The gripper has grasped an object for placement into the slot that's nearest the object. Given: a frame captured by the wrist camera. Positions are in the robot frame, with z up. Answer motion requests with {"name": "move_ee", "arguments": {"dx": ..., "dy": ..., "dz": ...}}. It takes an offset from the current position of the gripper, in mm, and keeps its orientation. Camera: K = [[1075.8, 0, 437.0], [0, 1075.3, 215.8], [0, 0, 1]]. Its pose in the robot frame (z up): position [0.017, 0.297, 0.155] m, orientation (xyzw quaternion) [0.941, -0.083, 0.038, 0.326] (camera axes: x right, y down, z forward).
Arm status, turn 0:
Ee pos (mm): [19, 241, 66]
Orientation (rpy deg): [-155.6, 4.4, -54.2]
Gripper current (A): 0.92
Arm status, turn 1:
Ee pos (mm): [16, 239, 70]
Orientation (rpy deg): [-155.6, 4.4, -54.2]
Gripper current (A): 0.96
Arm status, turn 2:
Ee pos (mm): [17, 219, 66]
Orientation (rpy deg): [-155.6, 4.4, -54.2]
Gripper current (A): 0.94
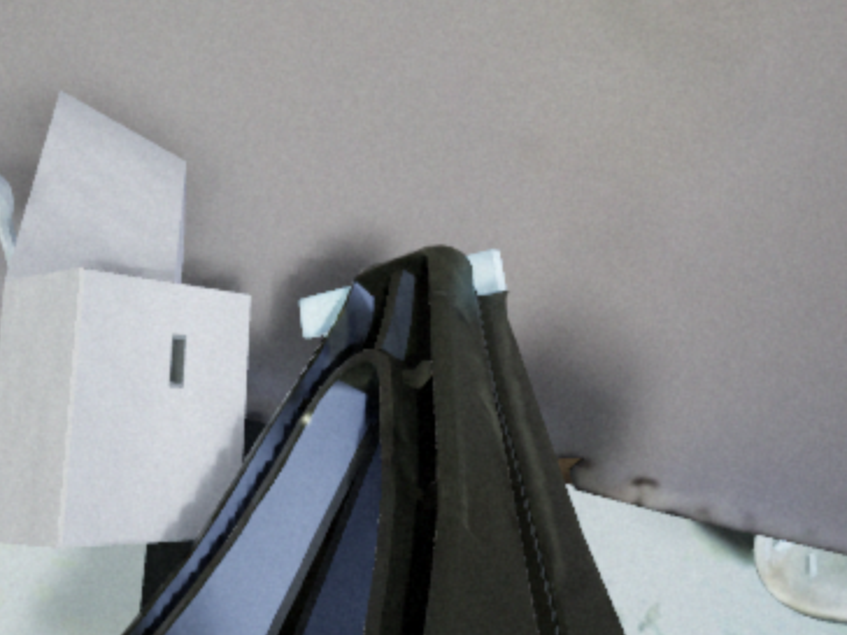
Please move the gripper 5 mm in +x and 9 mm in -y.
{"name": "move_ee", "arguments": {"dx": 5, "dy": -9, "dz": 0}}
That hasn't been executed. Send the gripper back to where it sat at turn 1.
{"name": "move_ee", "arguments": {"dx": -1, "dy": 20, "dz": 4}}
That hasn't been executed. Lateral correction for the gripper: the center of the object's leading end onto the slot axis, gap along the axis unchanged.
{"name": "move_ee", "arguments": {"dx": -6, "dy": 2, "dz": 7}}
